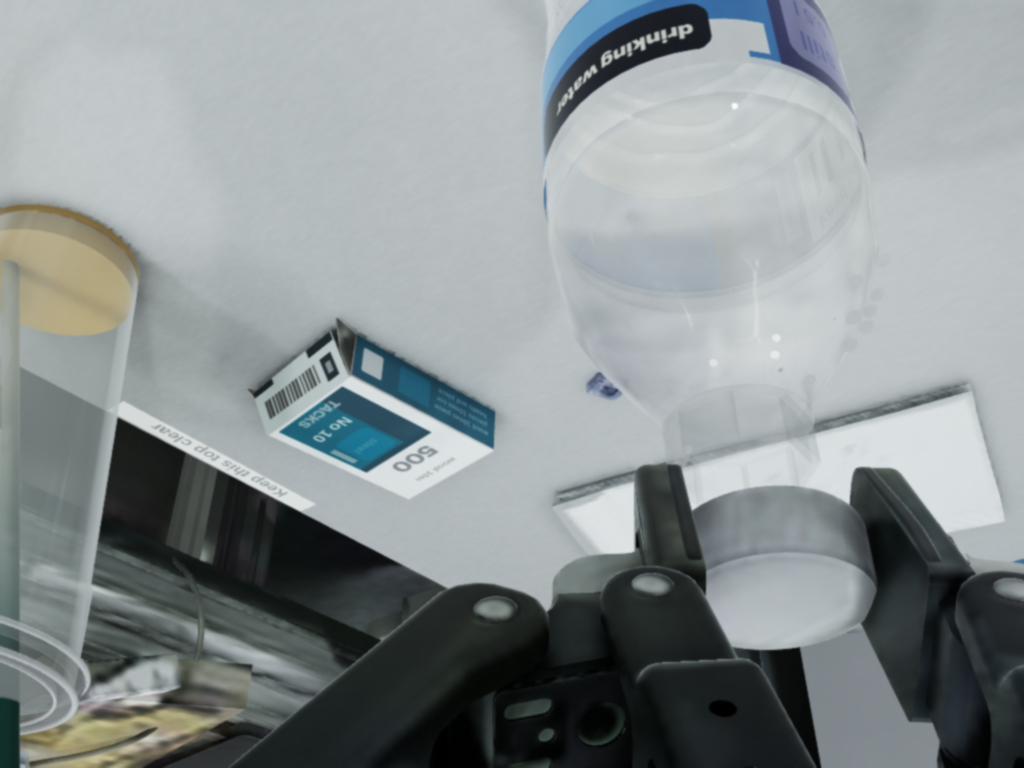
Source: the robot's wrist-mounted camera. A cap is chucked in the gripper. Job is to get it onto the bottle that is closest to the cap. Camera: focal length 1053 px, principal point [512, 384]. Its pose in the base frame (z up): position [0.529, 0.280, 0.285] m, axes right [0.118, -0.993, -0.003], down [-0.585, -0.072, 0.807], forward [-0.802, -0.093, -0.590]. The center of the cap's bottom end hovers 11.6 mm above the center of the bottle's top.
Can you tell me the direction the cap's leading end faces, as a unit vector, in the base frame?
[-0.08, -0.05, -1.00]

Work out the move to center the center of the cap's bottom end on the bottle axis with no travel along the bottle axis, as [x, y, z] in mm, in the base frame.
[-0.1, 2.1, 0.0]

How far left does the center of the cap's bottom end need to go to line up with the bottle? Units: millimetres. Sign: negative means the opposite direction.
+2

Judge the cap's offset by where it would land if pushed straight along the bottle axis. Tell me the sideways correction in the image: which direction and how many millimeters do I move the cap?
Left, 2 mm

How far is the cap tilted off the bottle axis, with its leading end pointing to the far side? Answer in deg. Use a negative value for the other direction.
+5.1

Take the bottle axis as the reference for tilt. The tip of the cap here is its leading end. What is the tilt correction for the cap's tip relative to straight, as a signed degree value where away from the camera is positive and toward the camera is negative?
-5.1°

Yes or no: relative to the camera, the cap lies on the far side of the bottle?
Yes

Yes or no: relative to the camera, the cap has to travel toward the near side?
Yes
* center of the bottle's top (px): [743, 473]
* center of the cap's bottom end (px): [766, 537]
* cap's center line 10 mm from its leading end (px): [774, 594]
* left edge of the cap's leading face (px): [671, 547]
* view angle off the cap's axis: 57.8 degrees
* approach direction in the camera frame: [0.00, -0.81, 0.59]
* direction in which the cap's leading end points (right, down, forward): [0.04, -0.75, 0.65]
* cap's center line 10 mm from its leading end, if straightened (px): [775, 597]
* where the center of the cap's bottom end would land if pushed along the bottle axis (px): [756, 473]
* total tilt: 5.2 degrees
